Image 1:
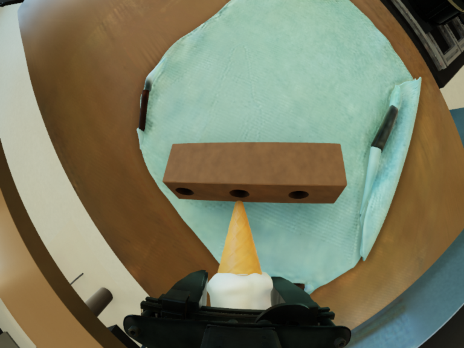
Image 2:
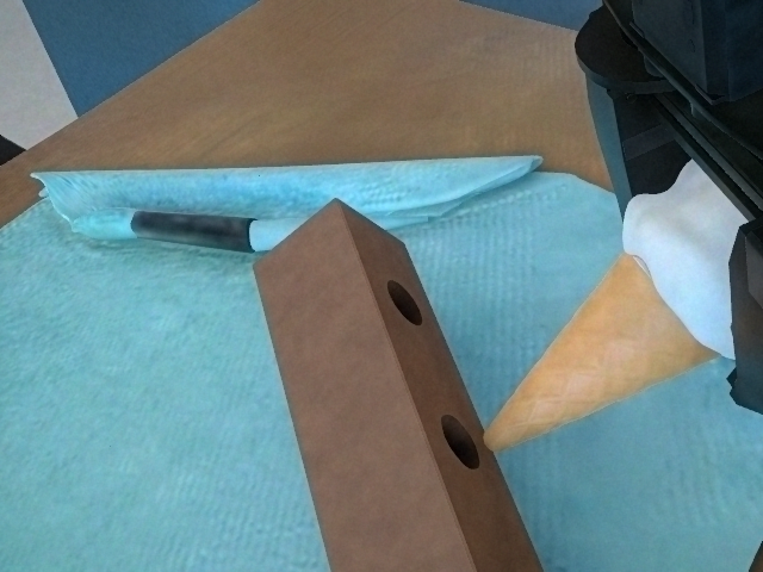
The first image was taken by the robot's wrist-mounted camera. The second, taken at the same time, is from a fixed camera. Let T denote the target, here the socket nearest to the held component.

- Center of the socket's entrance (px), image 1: (239, 193)
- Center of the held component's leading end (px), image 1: (239, 201)
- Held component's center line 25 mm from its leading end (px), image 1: (239, 234)
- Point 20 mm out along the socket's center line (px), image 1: (236, 221)
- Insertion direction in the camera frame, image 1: [0.10, -0.88, 0.46]
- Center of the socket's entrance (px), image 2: (460, 441)
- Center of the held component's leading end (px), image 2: (487, 445)
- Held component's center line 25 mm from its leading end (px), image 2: (570, 381)
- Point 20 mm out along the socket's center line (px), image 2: (532, 397)
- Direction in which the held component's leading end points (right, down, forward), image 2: [-0.70, 0.64, 0.31]
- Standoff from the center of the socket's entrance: 3 mm
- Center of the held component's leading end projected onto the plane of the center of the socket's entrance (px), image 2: (478, 451)
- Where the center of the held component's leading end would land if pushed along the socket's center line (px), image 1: (239, 197)

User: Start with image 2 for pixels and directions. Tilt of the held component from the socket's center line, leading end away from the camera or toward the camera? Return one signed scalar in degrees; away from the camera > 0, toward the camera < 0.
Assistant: -1

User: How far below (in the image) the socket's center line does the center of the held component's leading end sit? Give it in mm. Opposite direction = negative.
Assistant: +4

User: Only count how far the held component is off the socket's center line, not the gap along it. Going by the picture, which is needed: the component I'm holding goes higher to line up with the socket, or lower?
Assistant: higher

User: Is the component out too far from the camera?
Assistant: Yes

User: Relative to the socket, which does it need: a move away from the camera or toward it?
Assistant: toward

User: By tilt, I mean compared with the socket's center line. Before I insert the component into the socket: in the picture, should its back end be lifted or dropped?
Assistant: Dropped

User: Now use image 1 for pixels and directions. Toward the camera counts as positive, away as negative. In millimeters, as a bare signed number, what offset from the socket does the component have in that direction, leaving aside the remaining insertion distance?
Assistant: -8

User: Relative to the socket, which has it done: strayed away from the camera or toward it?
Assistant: away
